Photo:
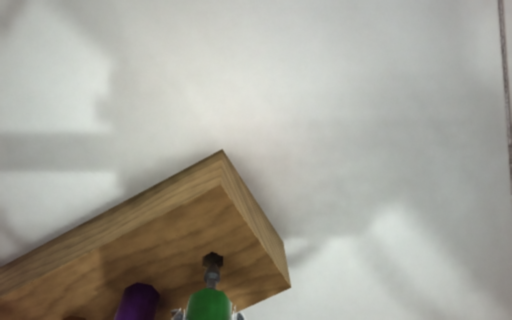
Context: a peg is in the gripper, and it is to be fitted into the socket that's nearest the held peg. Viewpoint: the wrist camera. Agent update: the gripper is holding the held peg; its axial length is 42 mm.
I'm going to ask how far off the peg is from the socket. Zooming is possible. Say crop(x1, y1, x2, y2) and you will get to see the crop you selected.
crop(140, 190, 270, 320)
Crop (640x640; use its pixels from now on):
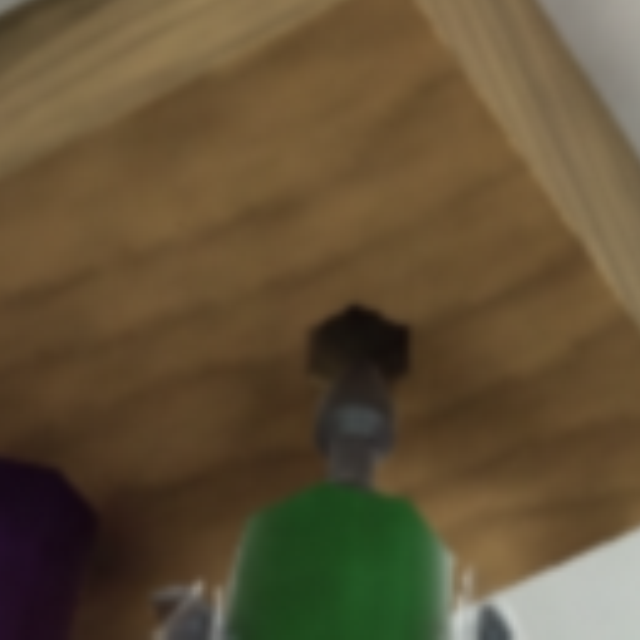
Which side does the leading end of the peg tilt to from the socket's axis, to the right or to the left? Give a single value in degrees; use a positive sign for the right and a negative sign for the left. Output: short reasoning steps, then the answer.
Leading end at (361, 367)
10 mm back along its center line: (349, 485)
If it were straight, that would be at (354, 485)
The difference has a component of 4.4 px to the left
At about 18.16 px/mm, that's 4.4 / 18.16 = 0.2 mm
Its tail end leans asin(0.2 / 10) = 1° that way, so its leading end points to the right
=> 1
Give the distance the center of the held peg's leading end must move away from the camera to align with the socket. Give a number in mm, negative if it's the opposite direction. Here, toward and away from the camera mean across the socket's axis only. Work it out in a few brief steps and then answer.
Leading end at (361, 367), socket at (358, 353)
Gap along the axis ≈ 4.1 mm
Pushed straight in, it lands at (364, 323)
Its miss has a component of 29.5 px nearer to the camera
Scale that way ≈ 13.0 px/mm
Offset = 29.5 / 13.0 = 2.3 mm
=> 2.3
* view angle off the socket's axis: 39°
